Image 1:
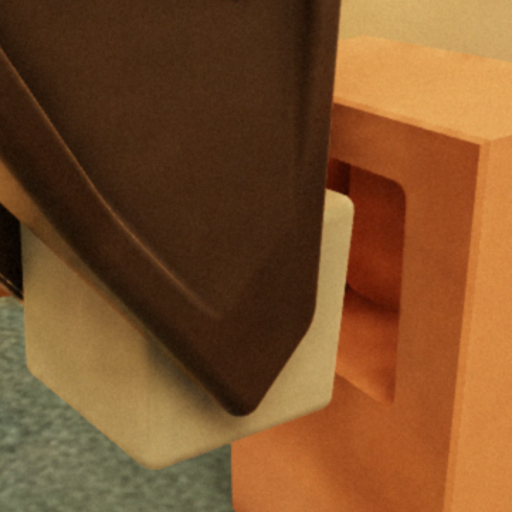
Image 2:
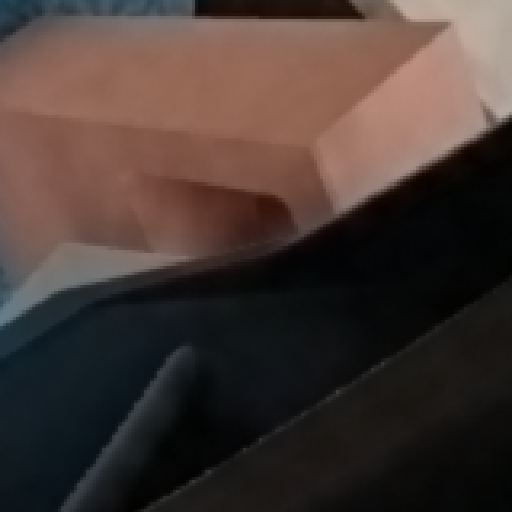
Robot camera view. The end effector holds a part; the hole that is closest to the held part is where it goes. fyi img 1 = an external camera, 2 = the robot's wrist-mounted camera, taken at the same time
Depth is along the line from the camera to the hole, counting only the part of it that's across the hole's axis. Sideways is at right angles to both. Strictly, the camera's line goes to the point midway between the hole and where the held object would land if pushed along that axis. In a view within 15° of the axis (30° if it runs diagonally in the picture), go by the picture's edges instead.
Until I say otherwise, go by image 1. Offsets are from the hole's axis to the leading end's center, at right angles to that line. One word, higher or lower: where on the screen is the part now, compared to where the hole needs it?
higher
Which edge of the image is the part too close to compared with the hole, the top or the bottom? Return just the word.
top
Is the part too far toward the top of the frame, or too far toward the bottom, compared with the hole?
Too far toward the top
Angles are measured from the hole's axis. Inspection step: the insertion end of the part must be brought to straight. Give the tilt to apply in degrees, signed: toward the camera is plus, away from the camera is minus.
10.5°
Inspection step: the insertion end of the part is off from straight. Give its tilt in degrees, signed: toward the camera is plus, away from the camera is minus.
-10.5°
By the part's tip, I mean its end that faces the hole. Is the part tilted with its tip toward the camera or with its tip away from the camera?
It's tilted 10.5° with its tip away from the camera.
